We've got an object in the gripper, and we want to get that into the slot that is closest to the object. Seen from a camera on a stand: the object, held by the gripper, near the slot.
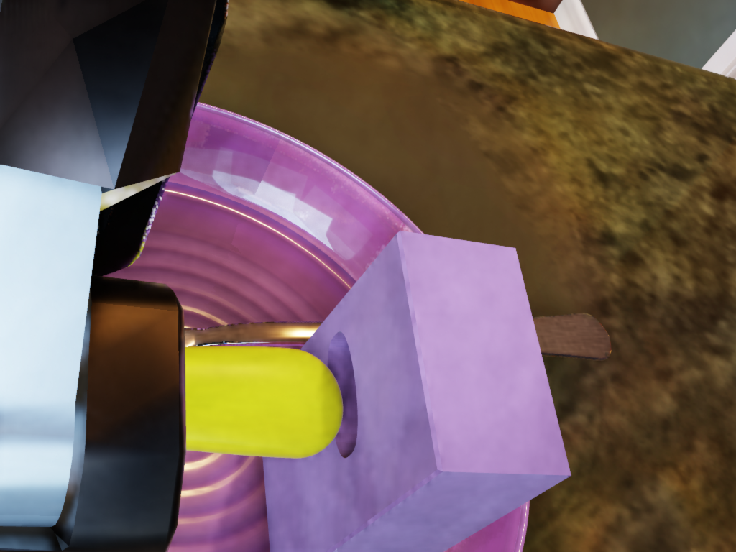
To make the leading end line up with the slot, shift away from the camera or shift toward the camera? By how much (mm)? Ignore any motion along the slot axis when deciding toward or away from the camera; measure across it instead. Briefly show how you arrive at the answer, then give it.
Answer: Leading end at (341, 403), slot at (341, 393)
Gap along the axis ≈ 1.4 mm
Pushed straight in, it lands at (347, 404)
Its miss has a component of 6.1 px toward the camera
Scale that way ≈ 2.01 px/mm
Offset = 6.1 / 2.01 = 3.0 mm
Answer: 3.0 mm away

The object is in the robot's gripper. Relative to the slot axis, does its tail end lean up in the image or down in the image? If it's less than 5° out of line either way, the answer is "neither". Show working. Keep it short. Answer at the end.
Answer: Leading end at (341, 403)
20 mm back along its center line: (248, 399)
If it were straight, that would be at (248, 398)
The difference has a component of 1.3 px down in the image
At about 5.13 px/mm, that's 1.3 / 5.13 = 0.3 mm
Its tail end leans asin(0.3 / 20) = 1° that way, so its leading end points up in the image
Answer: neither

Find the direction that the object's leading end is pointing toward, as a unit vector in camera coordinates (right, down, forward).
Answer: [0.91, 0.10, 0.41]

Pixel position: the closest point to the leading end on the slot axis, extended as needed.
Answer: (336, 392)
